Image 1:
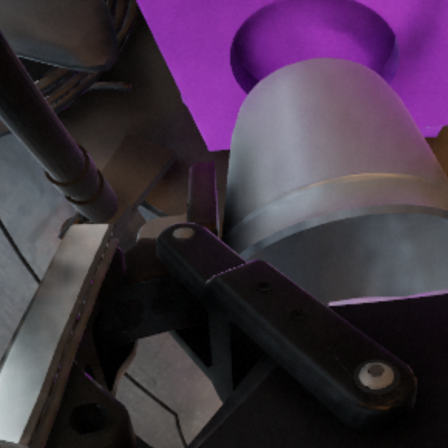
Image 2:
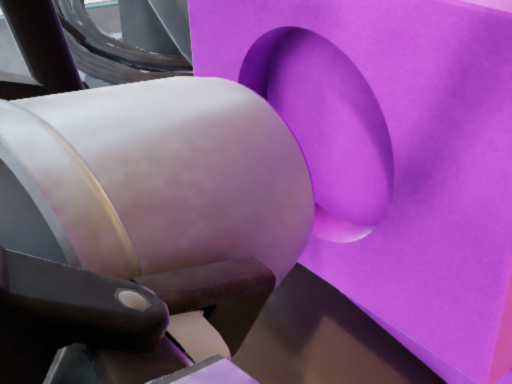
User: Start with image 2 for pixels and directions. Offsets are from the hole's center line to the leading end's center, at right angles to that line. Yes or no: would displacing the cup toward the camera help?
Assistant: Yes
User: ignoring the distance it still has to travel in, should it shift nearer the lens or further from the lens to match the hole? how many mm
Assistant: nearer the lens, 2 mm
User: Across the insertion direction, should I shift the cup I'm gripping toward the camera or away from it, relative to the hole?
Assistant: I should shift it toward the camera.
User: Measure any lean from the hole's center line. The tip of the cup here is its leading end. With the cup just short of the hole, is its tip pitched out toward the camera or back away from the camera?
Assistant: Back away from the camera
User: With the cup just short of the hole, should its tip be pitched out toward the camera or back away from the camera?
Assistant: Out toward the camera
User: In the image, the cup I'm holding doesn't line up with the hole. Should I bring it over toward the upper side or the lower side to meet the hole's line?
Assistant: upper
